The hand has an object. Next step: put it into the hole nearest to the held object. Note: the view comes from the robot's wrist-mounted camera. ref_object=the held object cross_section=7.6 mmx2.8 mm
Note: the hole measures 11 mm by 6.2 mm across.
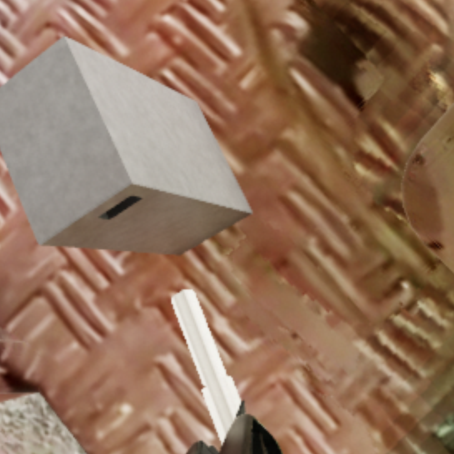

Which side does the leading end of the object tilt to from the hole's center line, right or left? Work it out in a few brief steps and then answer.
Leading end at (181, 293)
30 mm back along its center line: (225, 406)
If it were straight, that would be at (232, 404)
The difference has a component of 7.6 px left
At about 4.2 px/mm, that's 7.6 / 4.2 = 1.8 mm
Its back end leans asin(1.8 / 30) = 3° that way, so its leading end points right
Answer: right

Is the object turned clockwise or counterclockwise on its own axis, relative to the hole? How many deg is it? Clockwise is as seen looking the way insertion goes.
counterclockwise, 9 deg

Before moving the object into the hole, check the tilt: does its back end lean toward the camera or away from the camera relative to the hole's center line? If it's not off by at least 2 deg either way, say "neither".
toward

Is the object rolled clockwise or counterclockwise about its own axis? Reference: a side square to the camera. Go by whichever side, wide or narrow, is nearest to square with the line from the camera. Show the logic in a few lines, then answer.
Across its leading end, its midline runs from (173, 298) to (189, 288)
Square to the camera, that would run from (171, 297) to (192, 289)
So it's rolled about 33° counterclockwise
Answer: counterclockwise

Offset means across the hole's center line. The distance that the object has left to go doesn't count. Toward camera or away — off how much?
4.1 mm away from the camera.

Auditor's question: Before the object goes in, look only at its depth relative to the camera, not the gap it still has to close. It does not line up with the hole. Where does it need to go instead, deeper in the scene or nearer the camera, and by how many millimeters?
Nearer the camera, 4.1 mm
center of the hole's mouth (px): (120, 207)
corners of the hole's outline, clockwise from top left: (96, 217), (131, 195), (143, 198), (109, 219)
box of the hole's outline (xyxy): [96, 195, 143, 219]
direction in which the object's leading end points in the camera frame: [-0.35, -0.91, 0.23]
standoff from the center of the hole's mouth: 25.3 mm
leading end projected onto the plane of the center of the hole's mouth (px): (140, 204)
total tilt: 8 deg
